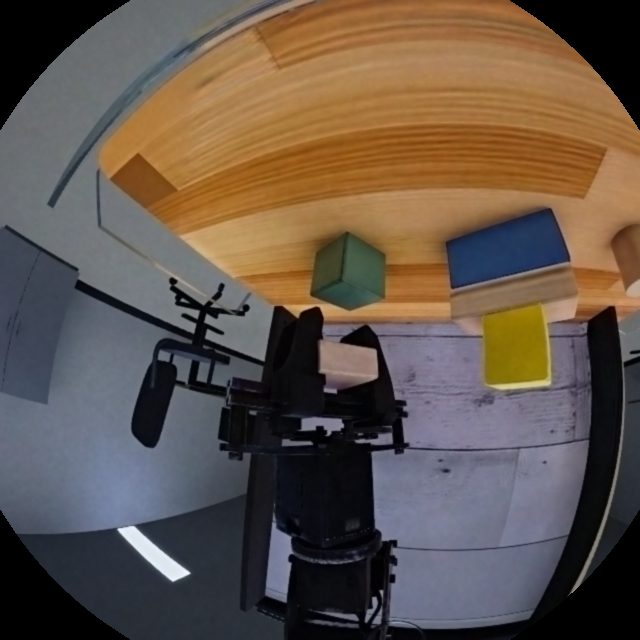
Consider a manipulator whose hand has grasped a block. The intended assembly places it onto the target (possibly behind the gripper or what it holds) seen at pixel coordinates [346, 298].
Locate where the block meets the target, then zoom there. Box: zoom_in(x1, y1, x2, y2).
zoom_in(240, 220, 430, 410)
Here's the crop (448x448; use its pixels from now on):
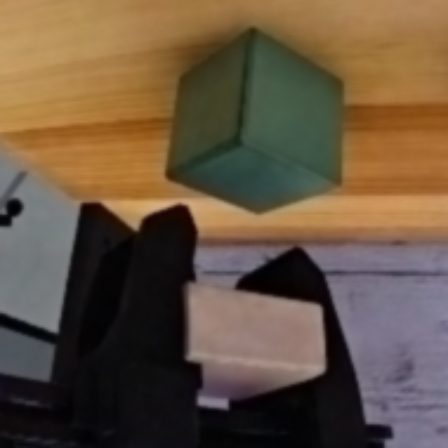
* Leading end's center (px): [223, 315]
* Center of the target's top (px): [251, 184]
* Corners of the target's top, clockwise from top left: [160, 179], [241, 140], [344, 190], [258, 217]
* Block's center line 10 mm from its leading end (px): [224, 361]
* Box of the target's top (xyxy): [160, 140, 344, 217]
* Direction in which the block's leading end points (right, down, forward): [0.00, -0.89, 0.46]
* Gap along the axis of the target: 31 mm
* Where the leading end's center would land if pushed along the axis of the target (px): [238, 181]
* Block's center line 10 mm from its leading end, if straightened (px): [218, 362]

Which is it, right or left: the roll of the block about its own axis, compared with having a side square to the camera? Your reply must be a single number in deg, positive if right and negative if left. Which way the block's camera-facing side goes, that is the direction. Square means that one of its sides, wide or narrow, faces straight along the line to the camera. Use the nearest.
28

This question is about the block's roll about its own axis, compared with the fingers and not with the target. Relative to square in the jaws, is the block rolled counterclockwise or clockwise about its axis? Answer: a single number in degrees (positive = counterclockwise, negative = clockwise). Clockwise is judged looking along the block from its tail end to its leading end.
9

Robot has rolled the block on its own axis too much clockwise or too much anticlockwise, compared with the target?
anticlockwise

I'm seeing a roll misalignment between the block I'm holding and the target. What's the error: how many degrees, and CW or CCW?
11° CCW

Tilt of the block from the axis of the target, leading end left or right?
Left

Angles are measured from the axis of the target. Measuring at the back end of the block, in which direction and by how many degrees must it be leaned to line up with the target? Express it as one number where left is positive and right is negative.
+7°

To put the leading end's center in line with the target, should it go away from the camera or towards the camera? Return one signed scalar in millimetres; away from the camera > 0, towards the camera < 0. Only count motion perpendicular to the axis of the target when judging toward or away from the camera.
1

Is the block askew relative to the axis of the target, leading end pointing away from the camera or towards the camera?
Away
